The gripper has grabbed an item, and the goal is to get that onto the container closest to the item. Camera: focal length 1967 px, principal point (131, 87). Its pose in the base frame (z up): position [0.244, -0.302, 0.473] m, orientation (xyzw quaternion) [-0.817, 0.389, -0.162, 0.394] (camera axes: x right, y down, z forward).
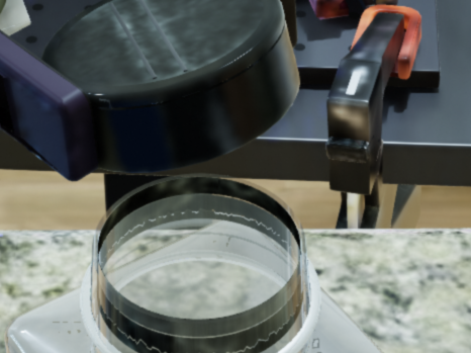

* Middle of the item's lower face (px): (180, 106)
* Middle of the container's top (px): (198, 245)
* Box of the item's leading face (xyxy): [61, 45, 300, 174]
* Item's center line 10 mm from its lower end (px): (169, 67)
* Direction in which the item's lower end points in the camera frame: [0.25, 0.86, 0.46]
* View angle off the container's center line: 46°
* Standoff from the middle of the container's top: 28.0 mm
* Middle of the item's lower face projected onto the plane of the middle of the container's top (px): (183, 198)
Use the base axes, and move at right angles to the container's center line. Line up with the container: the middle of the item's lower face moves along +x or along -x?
-x
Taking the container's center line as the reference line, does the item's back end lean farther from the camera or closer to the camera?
Farther
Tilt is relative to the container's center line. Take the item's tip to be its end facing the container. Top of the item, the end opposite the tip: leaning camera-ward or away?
Away
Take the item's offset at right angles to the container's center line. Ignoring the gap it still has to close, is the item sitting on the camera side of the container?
No
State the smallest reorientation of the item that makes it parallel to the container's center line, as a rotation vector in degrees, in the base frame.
[17, -1, 0]
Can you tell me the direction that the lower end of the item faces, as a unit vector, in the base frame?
[-0.01, -0.28, -0.96]
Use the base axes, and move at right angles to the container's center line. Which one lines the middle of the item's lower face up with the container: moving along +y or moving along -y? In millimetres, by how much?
12.4 mm -y
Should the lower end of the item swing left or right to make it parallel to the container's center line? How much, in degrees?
12° left
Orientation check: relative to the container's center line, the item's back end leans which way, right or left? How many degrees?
12° left
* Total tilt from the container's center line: 17°
